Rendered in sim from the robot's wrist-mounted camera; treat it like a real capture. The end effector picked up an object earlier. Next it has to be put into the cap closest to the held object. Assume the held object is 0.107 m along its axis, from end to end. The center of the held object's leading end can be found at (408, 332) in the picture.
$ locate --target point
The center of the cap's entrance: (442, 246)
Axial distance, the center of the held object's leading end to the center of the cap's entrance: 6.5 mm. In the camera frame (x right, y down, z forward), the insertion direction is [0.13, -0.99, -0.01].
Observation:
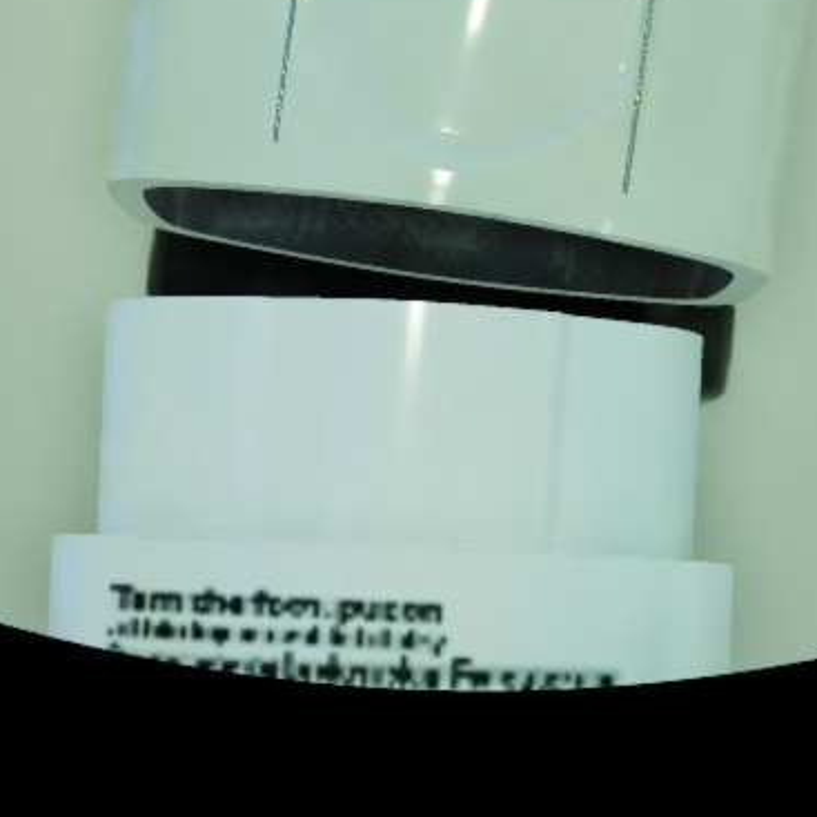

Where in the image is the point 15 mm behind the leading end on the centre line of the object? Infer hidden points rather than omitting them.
(399, 550)
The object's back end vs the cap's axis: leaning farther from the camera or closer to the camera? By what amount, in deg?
2.1° closer
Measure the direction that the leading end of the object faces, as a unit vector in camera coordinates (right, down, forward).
[0.04, -1.00, 0.02]
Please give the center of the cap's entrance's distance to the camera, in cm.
13.4 cm
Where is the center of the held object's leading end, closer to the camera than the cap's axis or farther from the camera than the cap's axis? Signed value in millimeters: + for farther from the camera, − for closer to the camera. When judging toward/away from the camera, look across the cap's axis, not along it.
-2
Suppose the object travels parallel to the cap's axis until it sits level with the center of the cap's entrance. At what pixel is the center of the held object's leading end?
(420, 238)
